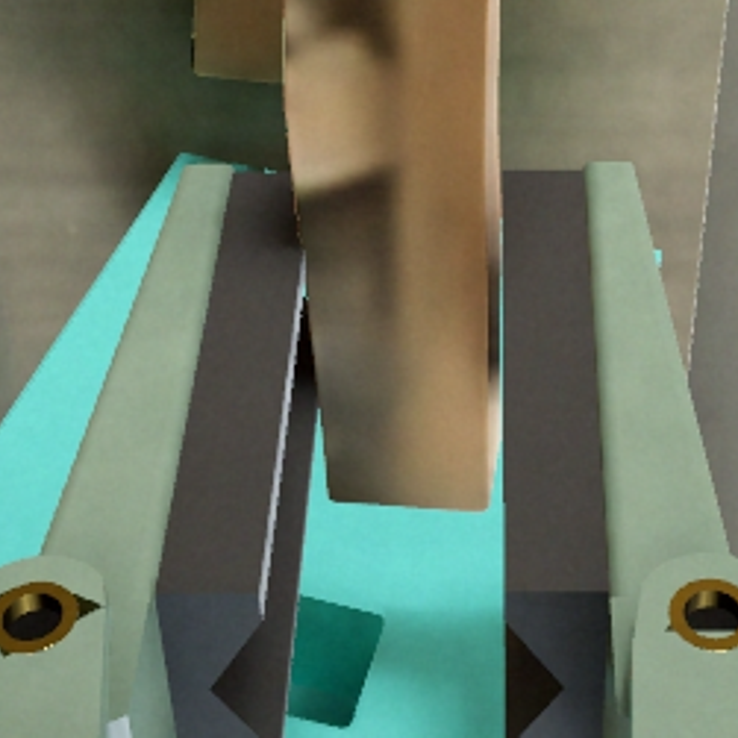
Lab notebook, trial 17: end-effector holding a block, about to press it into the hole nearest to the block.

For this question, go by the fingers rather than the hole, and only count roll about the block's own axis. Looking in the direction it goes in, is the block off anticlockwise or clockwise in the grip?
clockwise
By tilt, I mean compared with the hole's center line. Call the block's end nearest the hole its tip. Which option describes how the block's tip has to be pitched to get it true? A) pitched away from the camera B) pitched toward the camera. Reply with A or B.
B
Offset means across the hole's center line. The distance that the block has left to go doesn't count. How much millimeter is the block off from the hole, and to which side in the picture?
14 mm to the right
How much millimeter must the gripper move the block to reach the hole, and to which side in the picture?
14 mm to the left
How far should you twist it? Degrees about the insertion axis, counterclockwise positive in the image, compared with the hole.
-4.1
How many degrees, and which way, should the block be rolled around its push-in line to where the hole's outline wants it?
4.1° clockwise.
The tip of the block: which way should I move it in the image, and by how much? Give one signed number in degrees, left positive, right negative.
5.9°
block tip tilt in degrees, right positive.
5.9
